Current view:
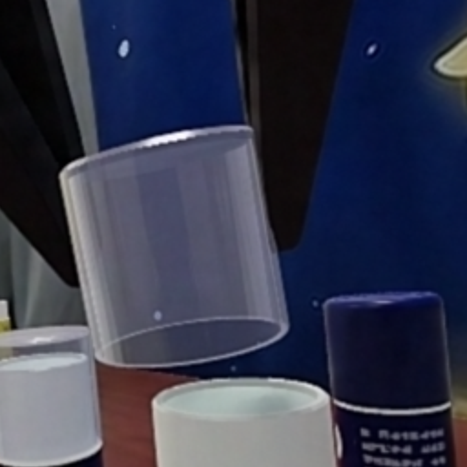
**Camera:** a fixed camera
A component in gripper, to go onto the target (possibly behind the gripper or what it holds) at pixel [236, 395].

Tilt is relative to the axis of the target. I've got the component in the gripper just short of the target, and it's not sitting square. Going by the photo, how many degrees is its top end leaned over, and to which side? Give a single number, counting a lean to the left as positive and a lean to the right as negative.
4°
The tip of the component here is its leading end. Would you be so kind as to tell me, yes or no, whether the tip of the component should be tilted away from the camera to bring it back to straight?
No
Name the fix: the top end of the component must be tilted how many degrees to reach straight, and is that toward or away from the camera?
5 degrees away from the camera
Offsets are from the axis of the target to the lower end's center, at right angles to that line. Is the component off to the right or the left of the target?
It's off to the left.
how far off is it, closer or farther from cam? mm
closer, 2.6 mm
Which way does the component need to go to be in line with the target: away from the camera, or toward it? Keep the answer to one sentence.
It needs to go away from the camera.
